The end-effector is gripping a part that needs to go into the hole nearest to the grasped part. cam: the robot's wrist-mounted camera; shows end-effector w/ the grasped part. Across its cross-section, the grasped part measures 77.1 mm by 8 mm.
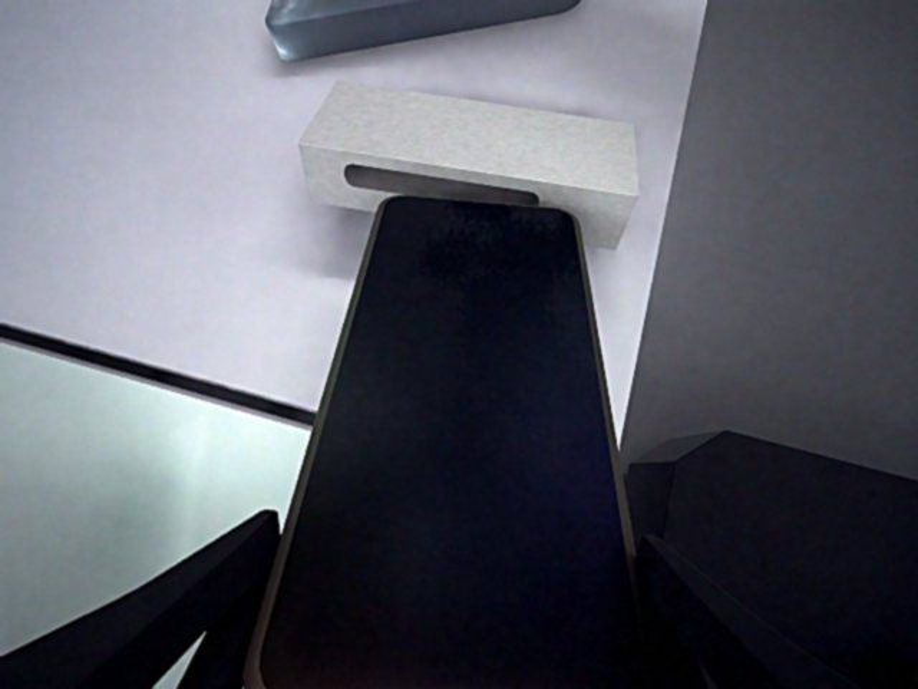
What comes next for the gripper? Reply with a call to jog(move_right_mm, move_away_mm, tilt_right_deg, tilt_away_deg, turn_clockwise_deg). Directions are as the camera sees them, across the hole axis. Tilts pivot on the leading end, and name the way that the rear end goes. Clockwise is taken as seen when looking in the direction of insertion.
jog(-16.5, 3.5, -5, 6, 1)
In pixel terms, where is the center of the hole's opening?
[440, 189]
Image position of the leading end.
[479, 206]
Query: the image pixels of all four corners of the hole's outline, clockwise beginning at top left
[342, 162], [541, 193], [536, 215], [345, 185]
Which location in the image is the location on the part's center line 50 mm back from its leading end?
[474, 293]
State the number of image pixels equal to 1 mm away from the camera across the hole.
2.0
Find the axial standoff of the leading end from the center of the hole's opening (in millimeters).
8.4 mm
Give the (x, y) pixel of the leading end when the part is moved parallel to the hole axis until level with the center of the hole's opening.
[482, 193]
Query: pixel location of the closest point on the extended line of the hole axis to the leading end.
[436, 202]
